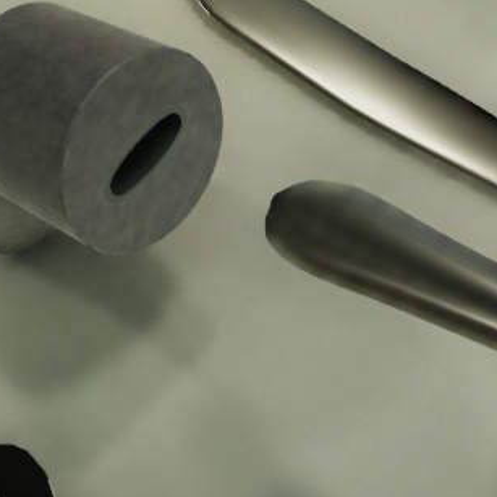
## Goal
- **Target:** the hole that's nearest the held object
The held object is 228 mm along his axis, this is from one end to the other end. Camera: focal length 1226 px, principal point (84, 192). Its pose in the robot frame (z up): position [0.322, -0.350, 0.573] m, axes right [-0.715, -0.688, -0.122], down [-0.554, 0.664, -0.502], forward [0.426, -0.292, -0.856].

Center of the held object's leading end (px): (277, 204)
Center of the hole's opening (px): (146, 154)
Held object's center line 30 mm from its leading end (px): (423, 271)
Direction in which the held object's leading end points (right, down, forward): [-0.61, -0.33, 0.72]
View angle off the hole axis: 47°
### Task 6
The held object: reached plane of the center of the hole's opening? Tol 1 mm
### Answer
No
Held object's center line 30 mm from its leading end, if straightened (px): (424, 272)
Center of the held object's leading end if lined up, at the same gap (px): (258, 207)
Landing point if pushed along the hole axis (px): (165, 151)
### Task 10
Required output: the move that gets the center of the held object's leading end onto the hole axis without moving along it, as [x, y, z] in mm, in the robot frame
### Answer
[1.0, 3.7, 2.7]
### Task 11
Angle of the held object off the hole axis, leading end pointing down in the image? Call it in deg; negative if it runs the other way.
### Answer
0
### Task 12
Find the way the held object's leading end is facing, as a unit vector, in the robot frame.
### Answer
[0.93, 0.00, -0.38]
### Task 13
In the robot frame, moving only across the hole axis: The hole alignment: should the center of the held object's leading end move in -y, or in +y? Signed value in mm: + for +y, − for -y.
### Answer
4
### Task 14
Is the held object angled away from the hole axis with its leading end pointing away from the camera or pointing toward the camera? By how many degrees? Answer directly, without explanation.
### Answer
Away, 1°
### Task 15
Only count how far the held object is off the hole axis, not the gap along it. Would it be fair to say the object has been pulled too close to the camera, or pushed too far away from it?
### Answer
pushed
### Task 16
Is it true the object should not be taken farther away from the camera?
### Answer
Yes
